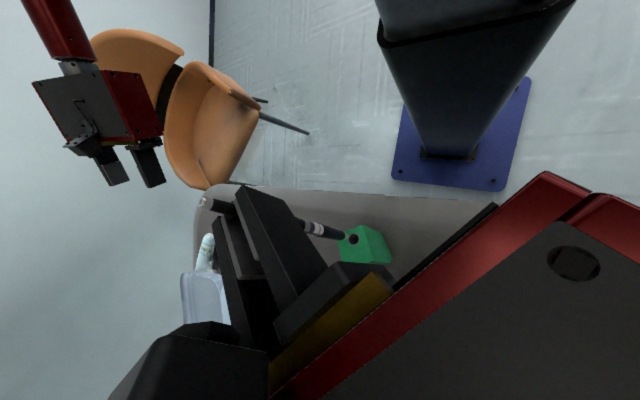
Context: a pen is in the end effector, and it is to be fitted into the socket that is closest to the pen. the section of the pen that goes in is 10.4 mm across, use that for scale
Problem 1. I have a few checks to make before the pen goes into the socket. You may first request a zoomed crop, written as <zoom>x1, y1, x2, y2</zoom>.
<zoom>310, 180, 410, 280</zoom>
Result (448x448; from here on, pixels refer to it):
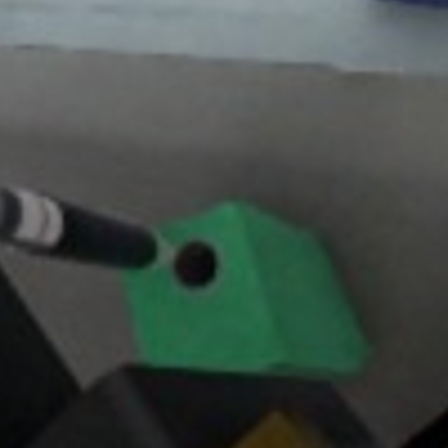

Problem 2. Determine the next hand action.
Shift the pen 3.3 mm further from the camera. Then slide it straight in.

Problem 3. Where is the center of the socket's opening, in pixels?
(195, 264)

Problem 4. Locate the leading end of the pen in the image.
(170, 256)

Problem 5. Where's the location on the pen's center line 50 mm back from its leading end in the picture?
(46, 226)

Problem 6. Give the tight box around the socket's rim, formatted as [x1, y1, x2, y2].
[174, 241, 217, 289]

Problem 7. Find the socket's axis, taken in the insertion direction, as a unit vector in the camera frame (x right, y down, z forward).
[0.57, 0.29, 0.77]

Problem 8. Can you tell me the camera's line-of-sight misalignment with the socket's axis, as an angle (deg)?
26 degrees

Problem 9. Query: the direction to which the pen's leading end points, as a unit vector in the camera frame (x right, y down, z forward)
[0.56, 0.25, 0.79]

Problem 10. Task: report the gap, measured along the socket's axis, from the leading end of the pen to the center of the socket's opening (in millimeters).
19.3 mm

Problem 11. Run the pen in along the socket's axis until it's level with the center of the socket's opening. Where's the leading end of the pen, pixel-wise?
(207, 267)
